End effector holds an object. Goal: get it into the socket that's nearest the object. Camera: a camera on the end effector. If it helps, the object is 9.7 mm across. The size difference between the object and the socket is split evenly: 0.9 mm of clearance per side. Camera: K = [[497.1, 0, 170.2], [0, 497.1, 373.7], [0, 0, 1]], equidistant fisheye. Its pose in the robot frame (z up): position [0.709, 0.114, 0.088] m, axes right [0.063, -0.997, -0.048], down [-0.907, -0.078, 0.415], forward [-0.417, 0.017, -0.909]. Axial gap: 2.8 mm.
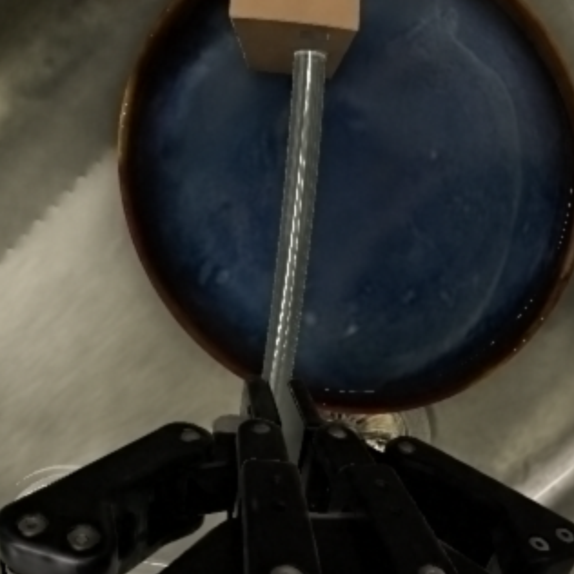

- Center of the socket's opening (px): (310, 52)
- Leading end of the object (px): (310, 55)
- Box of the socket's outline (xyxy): [292, 47, 328, 56]
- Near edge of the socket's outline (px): (310, 47)
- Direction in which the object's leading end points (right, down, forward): [0.07, -0.94, -0.34]
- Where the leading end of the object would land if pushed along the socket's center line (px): (310, 47)
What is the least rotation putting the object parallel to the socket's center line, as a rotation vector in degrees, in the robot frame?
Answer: [0, -5, 0]
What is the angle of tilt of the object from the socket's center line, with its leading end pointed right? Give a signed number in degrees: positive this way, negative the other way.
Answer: -1
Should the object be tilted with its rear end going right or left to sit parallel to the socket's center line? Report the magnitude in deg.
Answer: 1° left
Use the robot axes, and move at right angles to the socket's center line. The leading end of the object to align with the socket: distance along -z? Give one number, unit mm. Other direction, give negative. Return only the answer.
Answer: 6.5
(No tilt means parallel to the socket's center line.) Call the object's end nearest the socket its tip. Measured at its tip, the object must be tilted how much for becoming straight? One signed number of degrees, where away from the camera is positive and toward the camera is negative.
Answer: -5°
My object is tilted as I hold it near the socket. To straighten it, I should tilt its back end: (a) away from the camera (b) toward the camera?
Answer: a
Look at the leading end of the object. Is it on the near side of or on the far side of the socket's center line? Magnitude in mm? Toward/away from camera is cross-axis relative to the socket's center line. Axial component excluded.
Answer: Hard to tell from this view: somewhere between 13.0 mm to the near side and 2.0 mm to the near side. I'd look again from closer, or from another side.
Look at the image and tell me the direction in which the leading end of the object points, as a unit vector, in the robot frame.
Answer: [1.00, -0.01, -0.09]
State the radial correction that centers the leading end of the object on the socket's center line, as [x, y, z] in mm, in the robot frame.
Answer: [0.0, -1.4, -6.5]
